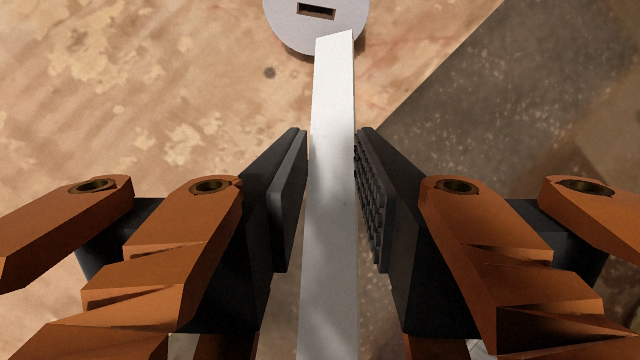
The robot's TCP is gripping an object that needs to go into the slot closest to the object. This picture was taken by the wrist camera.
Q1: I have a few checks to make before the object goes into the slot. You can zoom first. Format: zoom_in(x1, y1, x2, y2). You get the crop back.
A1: zoom_in(250, 0, 470, 220)
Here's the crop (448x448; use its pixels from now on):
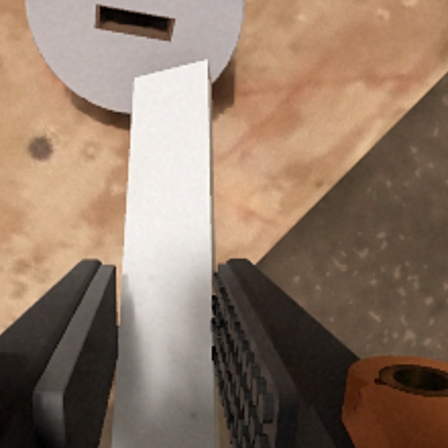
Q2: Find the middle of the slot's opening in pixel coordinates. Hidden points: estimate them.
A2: (134, 23)
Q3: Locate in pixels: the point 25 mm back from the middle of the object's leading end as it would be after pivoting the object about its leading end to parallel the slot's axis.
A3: (170, 142)
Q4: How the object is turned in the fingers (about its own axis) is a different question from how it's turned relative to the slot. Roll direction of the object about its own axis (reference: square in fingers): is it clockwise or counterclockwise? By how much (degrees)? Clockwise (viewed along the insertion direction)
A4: 15° counterclockwise
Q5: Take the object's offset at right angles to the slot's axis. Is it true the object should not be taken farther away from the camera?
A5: No
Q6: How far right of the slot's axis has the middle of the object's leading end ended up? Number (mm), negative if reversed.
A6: +12
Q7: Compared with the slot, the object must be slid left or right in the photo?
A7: Left
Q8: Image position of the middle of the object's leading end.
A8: (172, 78)
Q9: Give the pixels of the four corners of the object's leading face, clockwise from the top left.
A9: (134, 78), (207, 59), (211, 78), (140, 95)
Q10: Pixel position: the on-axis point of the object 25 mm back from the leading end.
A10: (171, 144)
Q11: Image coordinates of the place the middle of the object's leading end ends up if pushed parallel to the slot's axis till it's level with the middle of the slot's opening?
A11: (174, 18)
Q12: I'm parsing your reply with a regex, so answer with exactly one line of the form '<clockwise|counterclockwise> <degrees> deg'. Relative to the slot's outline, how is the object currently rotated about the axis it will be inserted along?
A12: counterclockwise 26 deg
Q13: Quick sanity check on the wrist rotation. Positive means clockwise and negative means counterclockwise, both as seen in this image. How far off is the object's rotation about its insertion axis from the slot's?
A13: -26°
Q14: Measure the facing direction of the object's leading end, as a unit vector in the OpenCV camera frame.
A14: [0.04, -0.92, 0.40]
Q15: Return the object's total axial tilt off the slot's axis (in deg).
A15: 1
